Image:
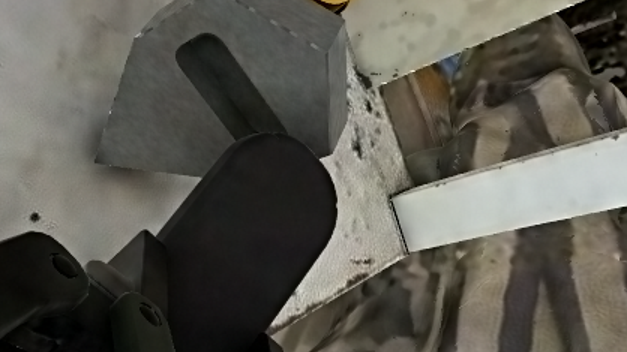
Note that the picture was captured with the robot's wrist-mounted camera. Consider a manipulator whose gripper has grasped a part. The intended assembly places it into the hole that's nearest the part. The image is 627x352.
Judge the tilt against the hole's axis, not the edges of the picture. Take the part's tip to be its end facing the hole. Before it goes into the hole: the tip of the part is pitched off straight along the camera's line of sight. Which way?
Toward the lens
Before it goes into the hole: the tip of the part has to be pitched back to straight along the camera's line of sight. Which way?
Away from the lens
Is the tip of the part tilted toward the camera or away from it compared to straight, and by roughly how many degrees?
Toward the camera, 21.0°
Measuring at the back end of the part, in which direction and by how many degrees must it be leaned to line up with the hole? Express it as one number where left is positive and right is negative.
-8.0°
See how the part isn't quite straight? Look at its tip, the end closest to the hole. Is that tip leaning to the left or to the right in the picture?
Right
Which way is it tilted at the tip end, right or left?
right
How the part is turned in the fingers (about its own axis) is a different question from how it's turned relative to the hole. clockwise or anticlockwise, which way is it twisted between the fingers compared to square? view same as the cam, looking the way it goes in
clockwise
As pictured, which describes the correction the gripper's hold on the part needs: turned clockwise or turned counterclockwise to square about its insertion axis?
It needs to be turned counterclockwise.
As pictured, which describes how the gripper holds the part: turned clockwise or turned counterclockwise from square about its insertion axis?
It's held turned clockwise from square.
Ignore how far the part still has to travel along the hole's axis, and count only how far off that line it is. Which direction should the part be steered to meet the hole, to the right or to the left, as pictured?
It should be steered to the left.
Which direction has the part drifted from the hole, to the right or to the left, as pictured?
It has drifted to the right.
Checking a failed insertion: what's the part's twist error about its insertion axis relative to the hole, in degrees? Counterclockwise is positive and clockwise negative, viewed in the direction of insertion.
3.5°
